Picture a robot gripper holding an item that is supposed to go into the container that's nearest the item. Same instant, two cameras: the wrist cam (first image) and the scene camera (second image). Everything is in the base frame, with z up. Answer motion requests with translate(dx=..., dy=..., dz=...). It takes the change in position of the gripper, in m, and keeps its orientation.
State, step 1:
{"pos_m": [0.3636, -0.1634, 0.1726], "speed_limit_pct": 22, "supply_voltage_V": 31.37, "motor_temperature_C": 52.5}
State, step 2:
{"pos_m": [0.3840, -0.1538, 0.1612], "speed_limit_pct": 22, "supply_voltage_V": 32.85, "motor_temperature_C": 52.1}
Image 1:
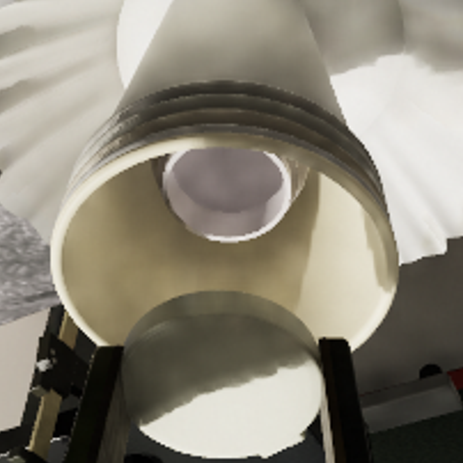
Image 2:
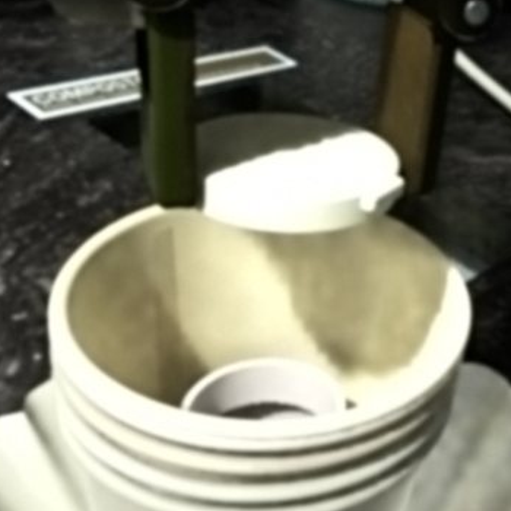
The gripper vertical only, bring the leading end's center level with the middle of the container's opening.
translate(dx=0.0000, dy=0.0000, dz=-0.0263)
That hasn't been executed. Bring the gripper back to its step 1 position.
translate(dx=-0.0204, dy=-0.0096, dz=0.0114)
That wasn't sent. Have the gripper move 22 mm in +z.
translate(dx=0.0000, dy=0.0000, dz=0.0220)
